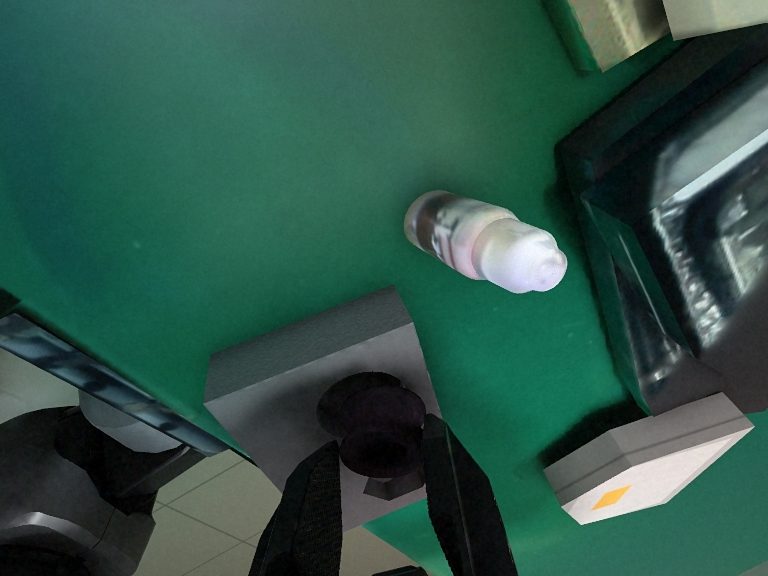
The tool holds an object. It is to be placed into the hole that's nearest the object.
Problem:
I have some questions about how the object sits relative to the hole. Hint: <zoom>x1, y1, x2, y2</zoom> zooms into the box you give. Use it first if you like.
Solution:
<zoom>230, 260, 480, 510</zoom>
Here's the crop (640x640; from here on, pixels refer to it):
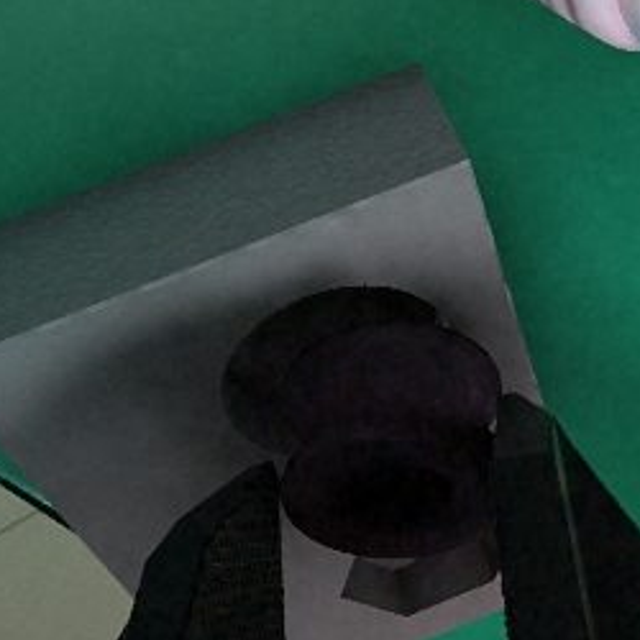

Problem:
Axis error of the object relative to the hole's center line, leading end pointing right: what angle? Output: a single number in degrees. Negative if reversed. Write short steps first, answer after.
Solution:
Leading end at (391, 394)
10 mm back along its center line: (395, 454)
If it were straight, that would be at (409, 449)
The difference has a component of 14.7 px left
At about 7.12 px/mm, that's 14.7 / 7.12 = 2.1 mm
Its back end leans asin(2.1 / 10) = 12° that way, so its leading end points right
Answer: 12
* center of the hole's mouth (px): (341, 375)
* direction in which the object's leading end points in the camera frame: [-0.05, -0.60, 0.80]
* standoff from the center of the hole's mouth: 5.2 mm
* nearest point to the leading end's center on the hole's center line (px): (348, 402)
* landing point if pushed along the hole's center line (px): (383, 367)
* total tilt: 12°
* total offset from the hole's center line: 6.6 mm
